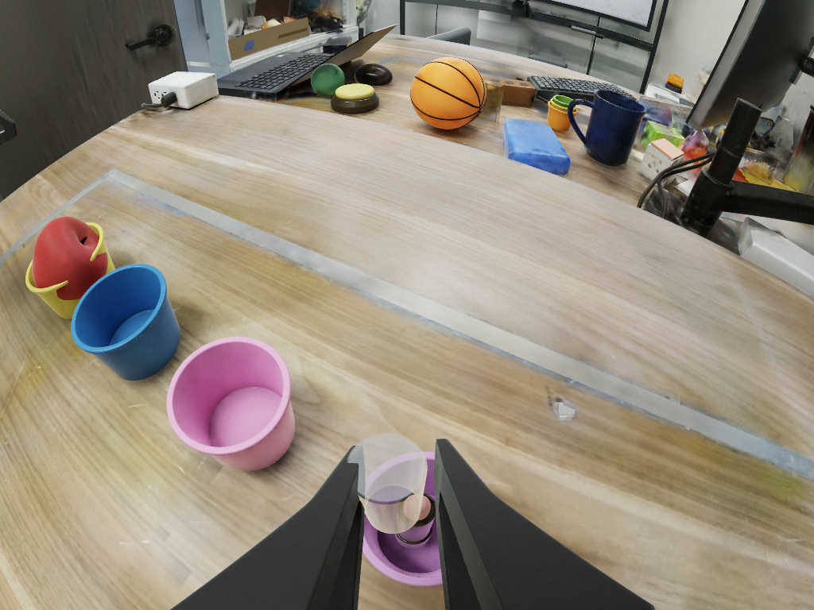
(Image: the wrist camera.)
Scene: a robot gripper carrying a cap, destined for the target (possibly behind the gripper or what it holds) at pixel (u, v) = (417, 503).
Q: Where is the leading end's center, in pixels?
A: x=393, y=509
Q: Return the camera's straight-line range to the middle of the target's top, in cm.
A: 16.1 cm
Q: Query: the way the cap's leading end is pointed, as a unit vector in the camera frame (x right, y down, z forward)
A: [-0.02, 0.63, 0.78]
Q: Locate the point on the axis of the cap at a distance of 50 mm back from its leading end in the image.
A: x=390, y=475
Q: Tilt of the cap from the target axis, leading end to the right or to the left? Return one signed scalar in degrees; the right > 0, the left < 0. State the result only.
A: +1
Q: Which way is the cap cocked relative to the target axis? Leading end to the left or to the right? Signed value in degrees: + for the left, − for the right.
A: -1
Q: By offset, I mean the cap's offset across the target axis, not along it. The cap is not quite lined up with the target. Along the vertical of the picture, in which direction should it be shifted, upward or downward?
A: Upward
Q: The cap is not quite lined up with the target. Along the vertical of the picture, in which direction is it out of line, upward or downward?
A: Downward
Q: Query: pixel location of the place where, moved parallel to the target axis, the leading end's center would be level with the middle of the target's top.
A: x=393, y=510
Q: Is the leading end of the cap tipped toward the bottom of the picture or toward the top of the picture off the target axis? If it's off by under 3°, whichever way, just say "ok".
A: ok
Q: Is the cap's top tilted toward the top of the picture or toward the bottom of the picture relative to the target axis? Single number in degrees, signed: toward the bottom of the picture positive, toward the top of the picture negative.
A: +2
